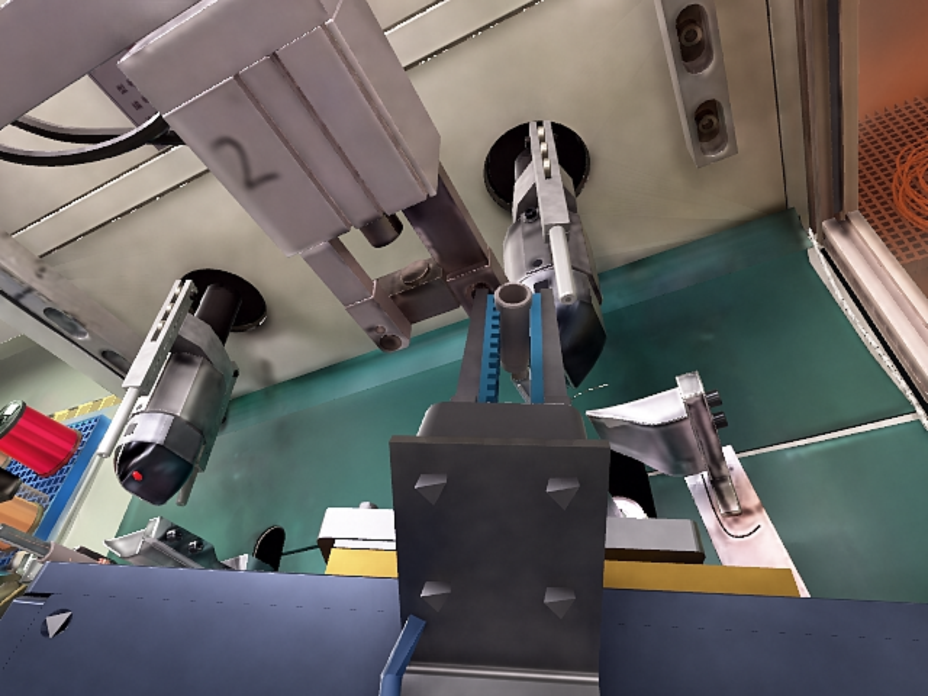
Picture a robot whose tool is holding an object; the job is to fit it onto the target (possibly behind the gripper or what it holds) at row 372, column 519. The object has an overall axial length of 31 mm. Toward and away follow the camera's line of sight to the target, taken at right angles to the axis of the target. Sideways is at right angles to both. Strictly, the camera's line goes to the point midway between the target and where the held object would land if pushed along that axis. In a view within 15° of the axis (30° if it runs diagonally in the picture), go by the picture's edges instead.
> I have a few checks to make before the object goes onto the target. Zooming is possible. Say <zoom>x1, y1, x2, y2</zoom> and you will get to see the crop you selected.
<zoom>390, 260, 540, 410</zoom>
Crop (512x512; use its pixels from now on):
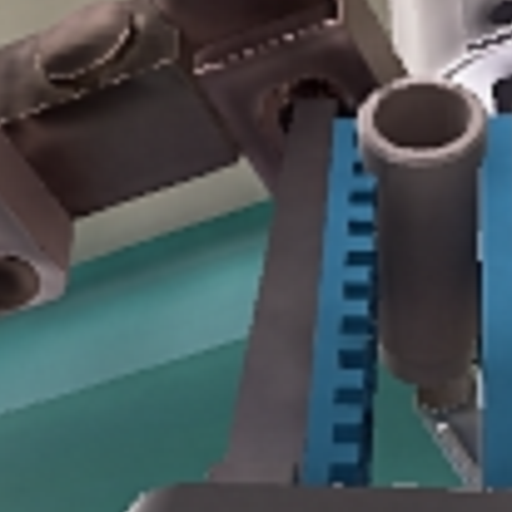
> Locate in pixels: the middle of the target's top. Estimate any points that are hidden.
(444, 384)
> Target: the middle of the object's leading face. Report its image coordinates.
(427, 350)
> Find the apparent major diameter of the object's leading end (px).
98 px
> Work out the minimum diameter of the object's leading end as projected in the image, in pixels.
74 px
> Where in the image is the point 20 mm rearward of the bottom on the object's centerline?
(424, 203)
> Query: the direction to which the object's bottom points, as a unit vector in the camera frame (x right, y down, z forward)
[0.08, 0.67, 0.74]
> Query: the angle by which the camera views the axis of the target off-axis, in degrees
44°
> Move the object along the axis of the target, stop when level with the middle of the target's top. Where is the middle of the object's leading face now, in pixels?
(445, 378)
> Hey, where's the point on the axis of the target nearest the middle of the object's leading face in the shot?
(426, 356)
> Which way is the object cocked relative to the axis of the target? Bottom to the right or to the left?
left
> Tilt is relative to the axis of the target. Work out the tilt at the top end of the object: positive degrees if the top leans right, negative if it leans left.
+20°
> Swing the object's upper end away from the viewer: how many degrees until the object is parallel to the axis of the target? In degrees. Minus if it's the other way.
+9
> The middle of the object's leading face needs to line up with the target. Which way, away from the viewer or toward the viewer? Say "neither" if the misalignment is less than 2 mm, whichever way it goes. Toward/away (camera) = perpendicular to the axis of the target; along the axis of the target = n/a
neither
